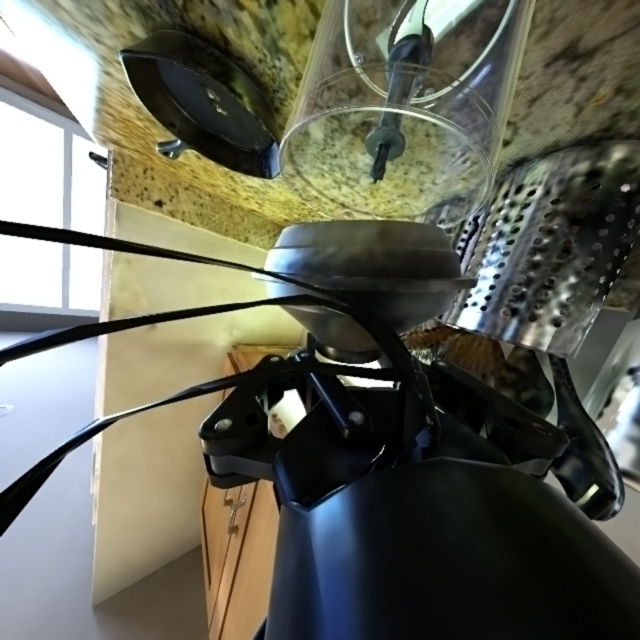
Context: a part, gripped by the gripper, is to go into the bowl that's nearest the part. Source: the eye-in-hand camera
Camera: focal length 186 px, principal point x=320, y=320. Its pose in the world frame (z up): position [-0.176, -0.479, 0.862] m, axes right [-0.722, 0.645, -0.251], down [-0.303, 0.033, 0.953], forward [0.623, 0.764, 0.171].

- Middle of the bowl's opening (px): x=371, y=197
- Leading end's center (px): x=358, y=234
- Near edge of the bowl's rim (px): x=397, y=110
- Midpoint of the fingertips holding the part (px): x=344, y=341
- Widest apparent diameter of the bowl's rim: 206 px
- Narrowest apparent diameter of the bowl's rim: 122 px
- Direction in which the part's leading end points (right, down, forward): [0.03, -0.95, -0.31]
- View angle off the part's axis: 83°
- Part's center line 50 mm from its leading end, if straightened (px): x=338, y=304
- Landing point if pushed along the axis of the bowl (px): x=371, y=187
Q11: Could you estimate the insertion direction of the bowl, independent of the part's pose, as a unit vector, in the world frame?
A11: [0.00, 0.00, -1.00]
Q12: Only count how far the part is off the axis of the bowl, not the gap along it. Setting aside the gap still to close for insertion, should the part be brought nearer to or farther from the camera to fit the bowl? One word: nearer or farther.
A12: farther
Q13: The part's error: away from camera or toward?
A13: Toward the camera.
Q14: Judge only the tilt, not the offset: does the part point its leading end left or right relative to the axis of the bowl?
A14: Left
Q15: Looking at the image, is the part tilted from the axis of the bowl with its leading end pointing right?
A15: No
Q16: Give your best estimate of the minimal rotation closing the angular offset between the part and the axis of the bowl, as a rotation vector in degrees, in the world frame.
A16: [14, 4, 0]
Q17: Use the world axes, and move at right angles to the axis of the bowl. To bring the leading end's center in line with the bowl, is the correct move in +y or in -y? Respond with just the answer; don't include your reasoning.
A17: +y
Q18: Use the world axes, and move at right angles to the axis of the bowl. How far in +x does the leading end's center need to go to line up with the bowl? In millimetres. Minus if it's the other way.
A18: 5.3
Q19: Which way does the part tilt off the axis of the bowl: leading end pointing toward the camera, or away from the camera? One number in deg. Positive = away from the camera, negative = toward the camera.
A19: -9
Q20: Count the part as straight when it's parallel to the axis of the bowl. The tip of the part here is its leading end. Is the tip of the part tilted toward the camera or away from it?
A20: toward
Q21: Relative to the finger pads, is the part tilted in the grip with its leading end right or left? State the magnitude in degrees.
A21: Left, 1°
